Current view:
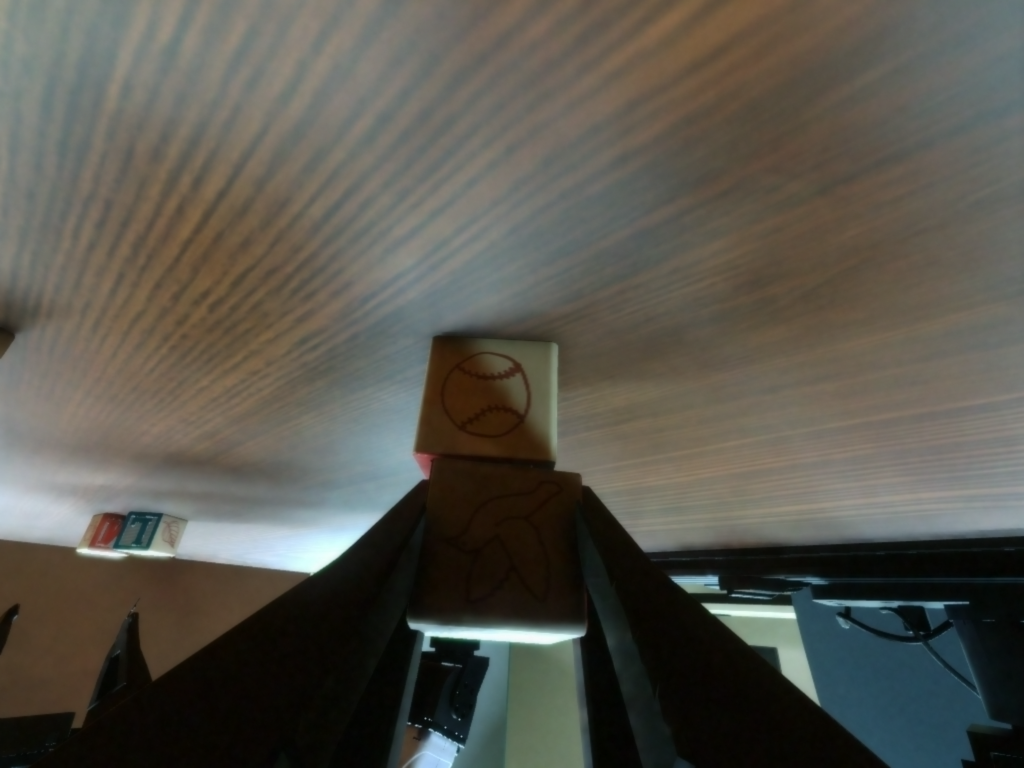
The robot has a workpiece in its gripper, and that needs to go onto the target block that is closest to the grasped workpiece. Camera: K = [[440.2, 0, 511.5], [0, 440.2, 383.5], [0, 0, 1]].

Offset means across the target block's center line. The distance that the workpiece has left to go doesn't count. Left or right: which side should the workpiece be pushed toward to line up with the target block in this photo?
left
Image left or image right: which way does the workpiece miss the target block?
Image right
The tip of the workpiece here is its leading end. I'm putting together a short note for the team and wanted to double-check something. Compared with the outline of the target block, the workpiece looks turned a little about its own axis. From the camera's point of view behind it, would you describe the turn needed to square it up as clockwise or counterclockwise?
Counterclockwise
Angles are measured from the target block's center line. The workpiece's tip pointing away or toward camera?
away
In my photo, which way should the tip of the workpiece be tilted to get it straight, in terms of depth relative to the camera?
Toward the camera
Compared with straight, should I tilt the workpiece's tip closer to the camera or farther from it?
Closer to the camera.
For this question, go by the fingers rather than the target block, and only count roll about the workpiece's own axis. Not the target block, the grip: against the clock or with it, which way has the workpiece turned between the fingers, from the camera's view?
with
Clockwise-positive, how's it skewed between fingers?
+7°
